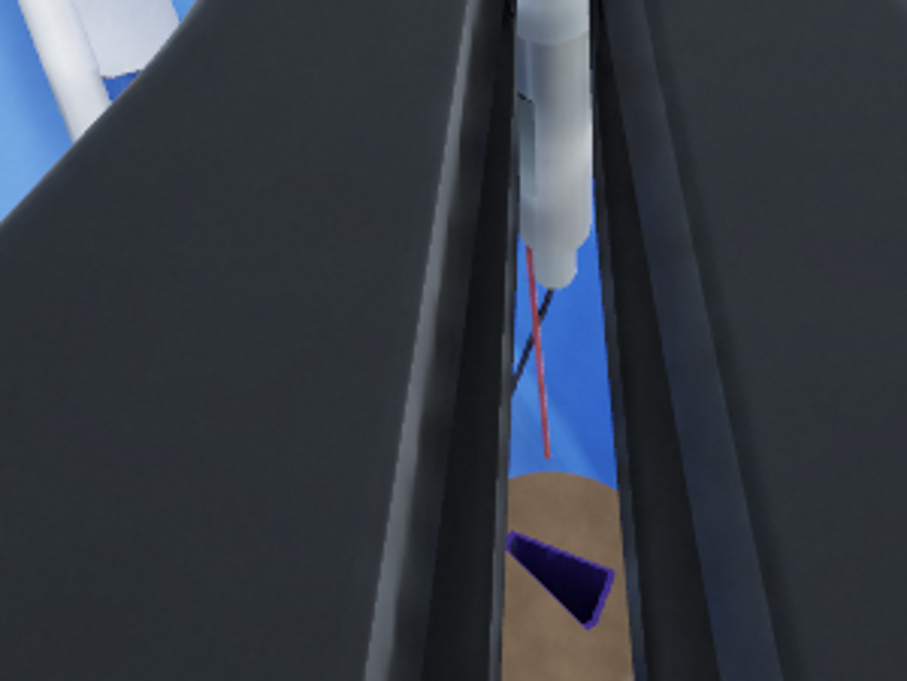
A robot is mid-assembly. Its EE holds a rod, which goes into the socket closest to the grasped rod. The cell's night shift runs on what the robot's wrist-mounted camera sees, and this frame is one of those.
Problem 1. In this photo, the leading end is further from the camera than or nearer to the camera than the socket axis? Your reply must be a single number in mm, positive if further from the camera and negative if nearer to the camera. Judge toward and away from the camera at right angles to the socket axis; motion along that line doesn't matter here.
+8.3
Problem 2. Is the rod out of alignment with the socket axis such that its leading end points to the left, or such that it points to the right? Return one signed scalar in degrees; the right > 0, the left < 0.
0
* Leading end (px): (521, 447)
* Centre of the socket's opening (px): (550, 580)
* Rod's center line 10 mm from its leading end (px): (517, 376)
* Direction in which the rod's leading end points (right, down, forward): [0.03, 0.64, 0.77]
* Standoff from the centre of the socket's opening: 2.8 mm
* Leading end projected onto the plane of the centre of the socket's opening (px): (522, 466)
